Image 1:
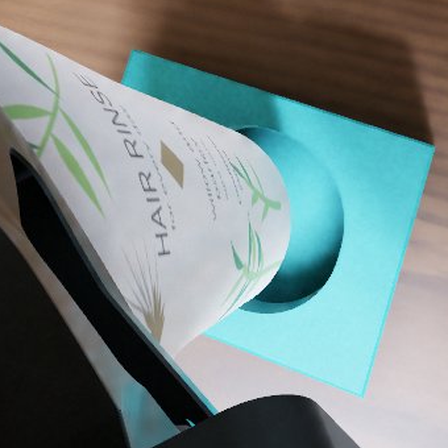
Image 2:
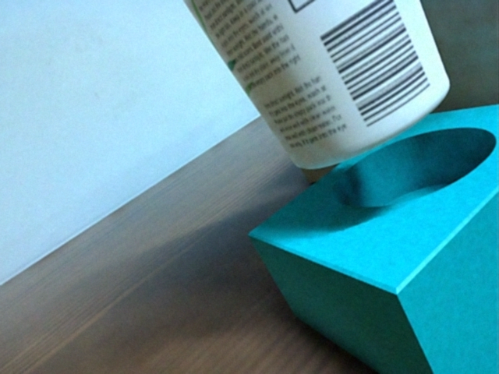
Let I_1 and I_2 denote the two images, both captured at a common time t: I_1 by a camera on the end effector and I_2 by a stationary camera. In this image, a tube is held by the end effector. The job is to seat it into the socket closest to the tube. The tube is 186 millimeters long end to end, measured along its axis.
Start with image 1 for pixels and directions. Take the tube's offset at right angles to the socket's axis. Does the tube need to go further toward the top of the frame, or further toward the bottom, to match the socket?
Further toward the bottom
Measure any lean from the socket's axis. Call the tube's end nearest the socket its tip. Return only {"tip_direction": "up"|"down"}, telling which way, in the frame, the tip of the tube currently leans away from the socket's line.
{"tip_direction": "down"}
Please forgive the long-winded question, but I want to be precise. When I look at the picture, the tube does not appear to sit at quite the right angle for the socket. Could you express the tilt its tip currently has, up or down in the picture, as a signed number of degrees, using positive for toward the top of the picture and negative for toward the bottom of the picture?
-4°
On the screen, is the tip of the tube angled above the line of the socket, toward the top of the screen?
No
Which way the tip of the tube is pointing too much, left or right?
It points too much to the right.
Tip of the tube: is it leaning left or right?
Right.
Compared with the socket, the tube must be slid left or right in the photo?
Right
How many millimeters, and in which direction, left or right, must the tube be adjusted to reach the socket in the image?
11.3 mm, right
